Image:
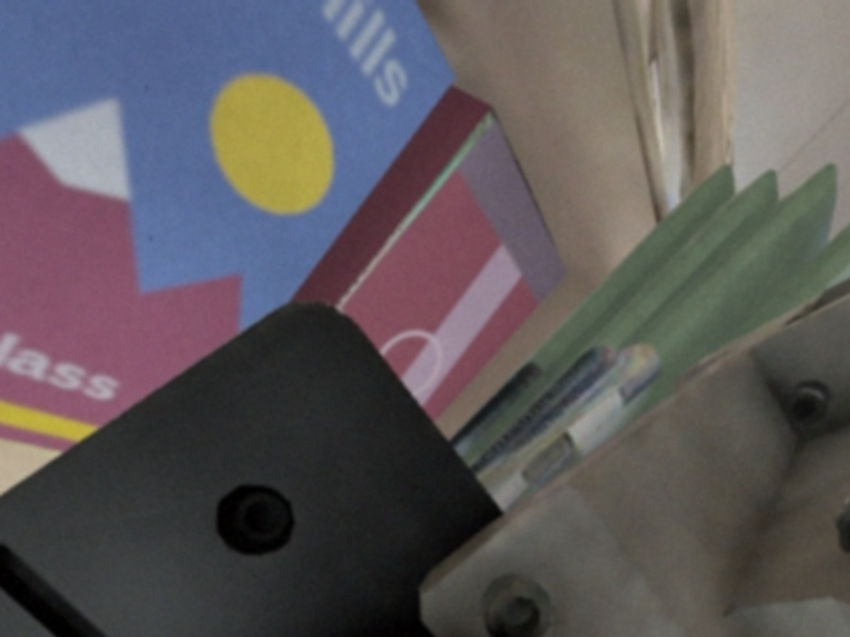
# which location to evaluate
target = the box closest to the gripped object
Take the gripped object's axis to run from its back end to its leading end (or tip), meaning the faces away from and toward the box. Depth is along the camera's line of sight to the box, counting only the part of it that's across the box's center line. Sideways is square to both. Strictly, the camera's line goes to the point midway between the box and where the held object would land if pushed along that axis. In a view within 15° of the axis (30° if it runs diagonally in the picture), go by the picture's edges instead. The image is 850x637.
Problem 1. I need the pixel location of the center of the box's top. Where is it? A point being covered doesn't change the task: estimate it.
(406, 360)
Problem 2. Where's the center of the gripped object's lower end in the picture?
(543, 446)
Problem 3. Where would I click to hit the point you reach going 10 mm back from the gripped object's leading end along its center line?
(559, 461)
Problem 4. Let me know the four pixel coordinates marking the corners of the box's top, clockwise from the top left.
(493, 103), (570, 270), (354, 515), (192, 478)
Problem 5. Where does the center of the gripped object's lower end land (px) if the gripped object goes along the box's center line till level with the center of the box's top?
(434, 339)
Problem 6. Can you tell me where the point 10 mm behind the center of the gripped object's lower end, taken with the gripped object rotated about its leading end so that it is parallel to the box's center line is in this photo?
(559, 462)
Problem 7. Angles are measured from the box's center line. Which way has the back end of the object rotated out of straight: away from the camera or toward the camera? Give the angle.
Toward the camera, 4°
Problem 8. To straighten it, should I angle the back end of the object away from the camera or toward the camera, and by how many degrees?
Away from the camera, 4 degrees
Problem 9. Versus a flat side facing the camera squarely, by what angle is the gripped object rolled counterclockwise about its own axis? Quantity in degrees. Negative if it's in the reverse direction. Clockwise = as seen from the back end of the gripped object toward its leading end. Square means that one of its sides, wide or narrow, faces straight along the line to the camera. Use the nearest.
-4
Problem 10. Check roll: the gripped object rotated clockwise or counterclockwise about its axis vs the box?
clockwise
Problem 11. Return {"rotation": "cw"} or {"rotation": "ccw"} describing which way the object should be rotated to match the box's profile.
{"rotation": "ccw"}
